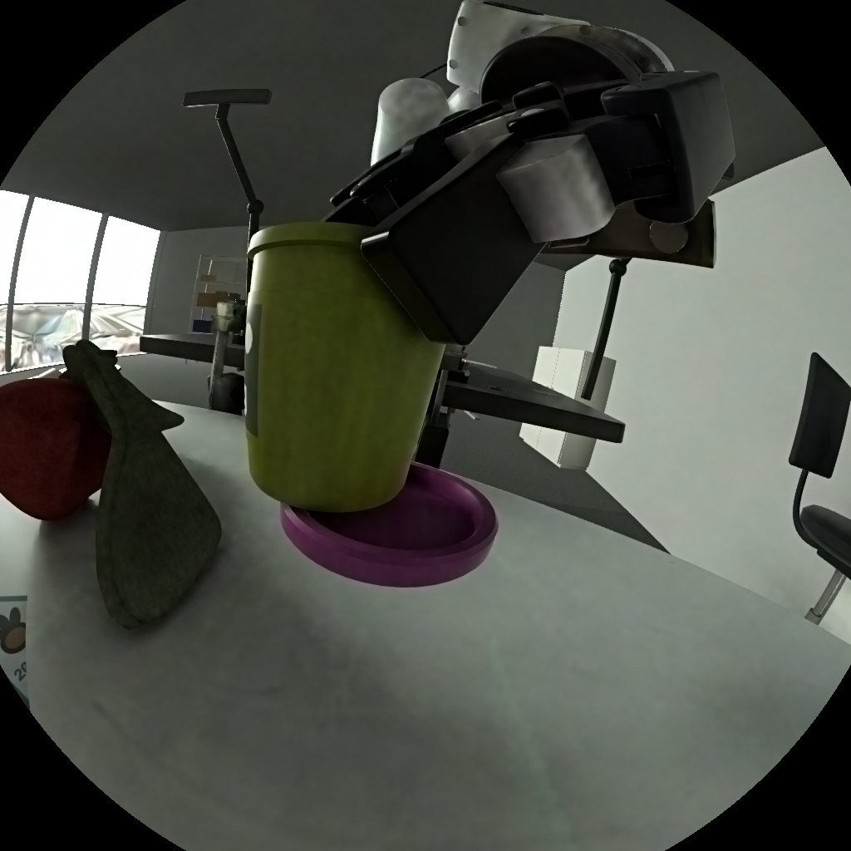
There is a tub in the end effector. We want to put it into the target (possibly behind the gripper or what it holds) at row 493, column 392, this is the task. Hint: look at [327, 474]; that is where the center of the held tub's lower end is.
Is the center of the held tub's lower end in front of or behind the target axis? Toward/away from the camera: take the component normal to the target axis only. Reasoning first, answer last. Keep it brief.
Leading end at [327, 474], target at [392, 493]
Gap along the axis ≈ 0.6 mm
Pushed straight in, it lands at [327, 476]
Its miss has a component of 8.2 px away from the viewer
Scale that way ≈ 1.81 px/mm
Offset = 8.2 / 1.81 = 4.5 mm
So: behind
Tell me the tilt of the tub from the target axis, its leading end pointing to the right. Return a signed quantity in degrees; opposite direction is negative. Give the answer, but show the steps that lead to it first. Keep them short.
Leading end at [327, 474]
30 mm back along its center line: [341, 346]
If it were straight, that would be at [343, 346]
The difference has a component of 2.4 px to the left
At about 4.53 px/mm, that's 2.4 / 4.53 = 0.5 mm
Its upper end leans asin(0.5 / 30) = 1° that way, so its leading end points to the right
So: +1
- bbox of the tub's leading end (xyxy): [249, 447, 404, 514]
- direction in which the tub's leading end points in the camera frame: [-0.17, 0.96, 0.23]
